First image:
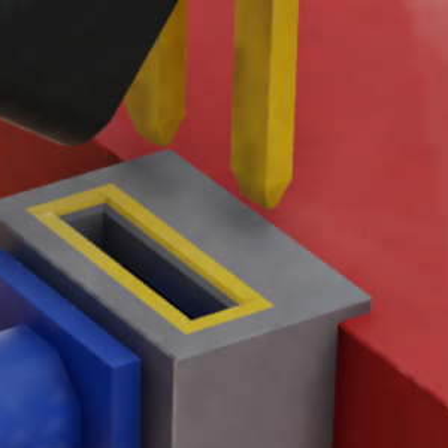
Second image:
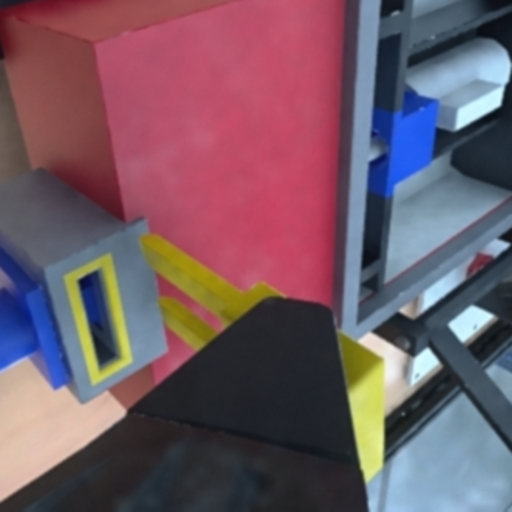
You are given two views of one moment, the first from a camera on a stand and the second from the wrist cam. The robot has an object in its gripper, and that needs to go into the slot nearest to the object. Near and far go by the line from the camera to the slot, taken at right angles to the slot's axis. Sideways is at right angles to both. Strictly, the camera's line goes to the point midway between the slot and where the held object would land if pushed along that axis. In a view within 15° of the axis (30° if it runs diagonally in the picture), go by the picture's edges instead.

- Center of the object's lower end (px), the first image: (206, 170)
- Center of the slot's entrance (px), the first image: (147, 256)
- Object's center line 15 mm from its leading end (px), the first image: (209, 55)
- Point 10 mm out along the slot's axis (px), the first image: (149, 179)
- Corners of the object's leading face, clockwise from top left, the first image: (131, 134), (147, 128), (283, 207), (266, 214)
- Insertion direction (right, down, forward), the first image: [0.01, 0.82, 0.57]
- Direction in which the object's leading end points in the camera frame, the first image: [0.01, 0.82, 0.57]
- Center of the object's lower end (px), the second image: (151, 274)
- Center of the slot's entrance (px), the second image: (101, 322)
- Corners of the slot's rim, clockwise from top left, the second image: (77, 280), (102, 267), (122, 359), (99, 372)
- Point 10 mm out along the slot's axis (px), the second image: (124, 344)
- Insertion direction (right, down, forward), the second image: [-0.60, -0.38, 0.70]
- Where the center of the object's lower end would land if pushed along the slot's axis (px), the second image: (143, 268)
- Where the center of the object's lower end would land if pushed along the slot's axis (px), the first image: (205, 196)
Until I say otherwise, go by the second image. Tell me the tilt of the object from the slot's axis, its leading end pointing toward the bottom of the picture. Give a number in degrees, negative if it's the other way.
0
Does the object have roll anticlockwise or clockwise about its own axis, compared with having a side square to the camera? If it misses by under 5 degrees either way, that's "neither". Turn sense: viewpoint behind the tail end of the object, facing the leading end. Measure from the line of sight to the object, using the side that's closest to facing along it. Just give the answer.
Clockwise
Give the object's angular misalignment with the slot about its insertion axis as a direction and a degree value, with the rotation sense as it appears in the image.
anticlockwise 7 deg
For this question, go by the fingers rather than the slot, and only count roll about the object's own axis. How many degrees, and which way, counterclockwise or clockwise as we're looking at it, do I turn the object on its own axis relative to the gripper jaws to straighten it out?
5 degrees clockwise
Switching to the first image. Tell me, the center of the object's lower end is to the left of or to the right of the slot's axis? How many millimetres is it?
6.5 mm right
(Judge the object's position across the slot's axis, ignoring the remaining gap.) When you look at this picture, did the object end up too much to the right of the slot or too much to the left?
right
